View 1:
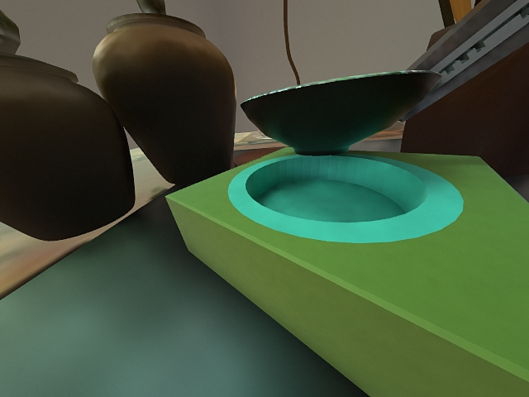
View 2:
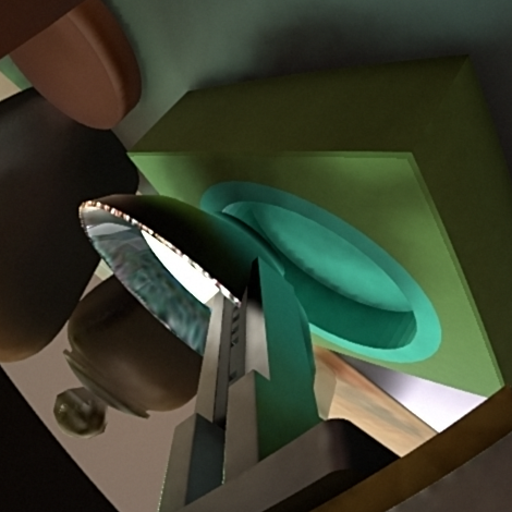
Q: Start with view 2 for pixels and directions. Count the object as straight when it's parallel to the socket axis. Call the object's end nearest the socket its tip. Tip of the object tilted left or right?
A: Right
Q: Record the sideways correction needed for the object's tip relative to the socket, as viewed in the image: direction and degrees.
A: Left, 3°
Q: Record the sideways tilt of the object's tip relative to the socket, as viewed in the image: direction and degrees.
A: Right, 3°
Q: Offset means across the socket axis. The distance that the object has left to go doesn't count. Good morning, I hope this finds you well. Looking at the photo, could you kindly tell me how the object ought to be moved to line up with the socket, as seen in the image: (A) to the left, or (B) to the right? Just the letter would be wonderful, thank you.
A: B
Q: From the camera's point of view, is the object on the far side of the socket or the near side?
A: The near side
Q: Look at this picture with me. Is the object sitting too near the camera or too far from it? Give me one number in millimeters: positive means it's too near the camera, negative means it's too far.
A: +7 mm
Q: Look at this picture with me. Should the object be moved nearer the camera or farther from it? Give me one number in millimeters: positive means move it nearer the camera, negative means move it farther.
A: -7 mm
